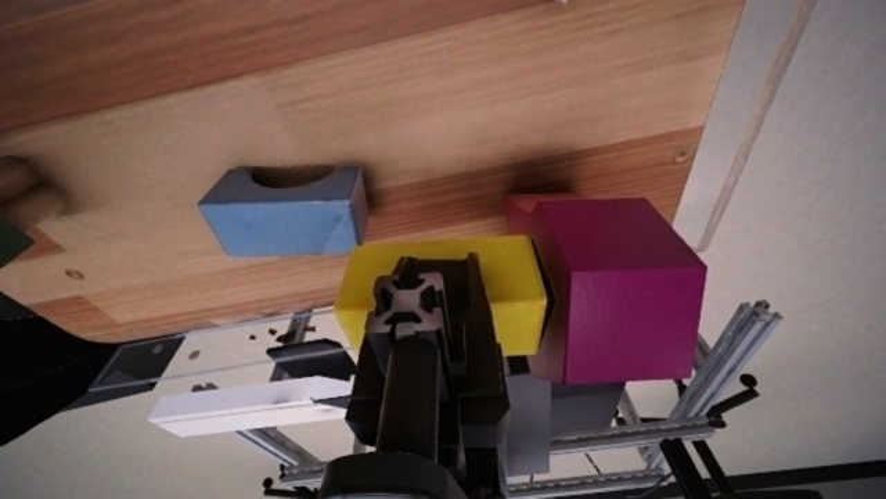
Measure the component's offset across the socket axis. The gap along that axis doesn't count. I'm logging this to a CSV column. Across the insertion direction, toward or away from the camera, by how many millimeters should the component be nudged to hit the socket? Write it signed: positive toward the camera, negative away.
-12.4
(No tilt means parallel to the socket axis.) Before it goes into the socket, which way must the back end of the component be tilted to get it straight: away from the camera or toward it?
The back end must be tilted 6.3° toward the camera.
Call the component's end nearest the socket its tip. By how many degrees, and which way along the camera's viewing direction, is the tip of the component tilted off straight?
6.3° toward the camera
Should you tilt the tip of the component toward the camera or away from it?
away
